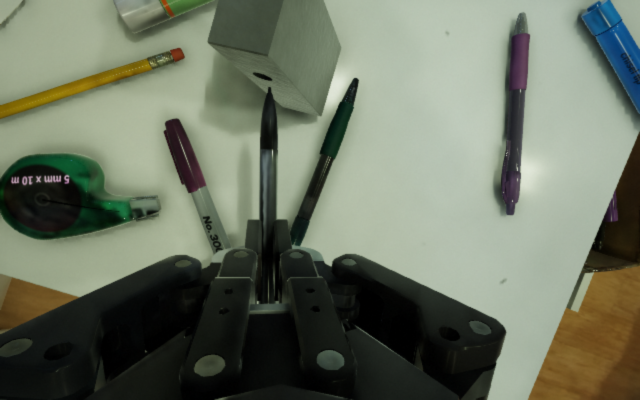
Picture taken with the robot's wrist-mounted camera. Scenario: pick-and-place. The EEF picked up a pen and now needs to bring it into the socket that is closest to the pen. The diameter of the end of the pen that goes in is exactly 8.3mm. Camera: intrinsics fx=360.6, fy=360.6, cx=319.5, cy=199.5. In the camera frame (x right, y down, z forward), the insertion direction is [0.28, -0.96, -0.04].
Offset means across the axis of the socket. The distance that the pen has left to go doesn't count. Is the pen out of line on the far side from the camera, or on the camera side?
On the camera side, 9.5 mm.

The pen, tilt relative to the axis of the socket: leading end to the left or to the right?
left
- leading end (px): (269, 87)
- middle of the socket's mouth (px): (262, 76)
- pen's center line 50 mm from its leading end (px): (268, 195)
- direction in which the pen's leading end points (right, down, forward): [0.03, -0.99, -0.10]
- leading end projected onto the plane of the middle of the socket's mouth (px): (273, 75)
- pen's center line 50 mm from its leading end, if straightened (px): (240, 191)
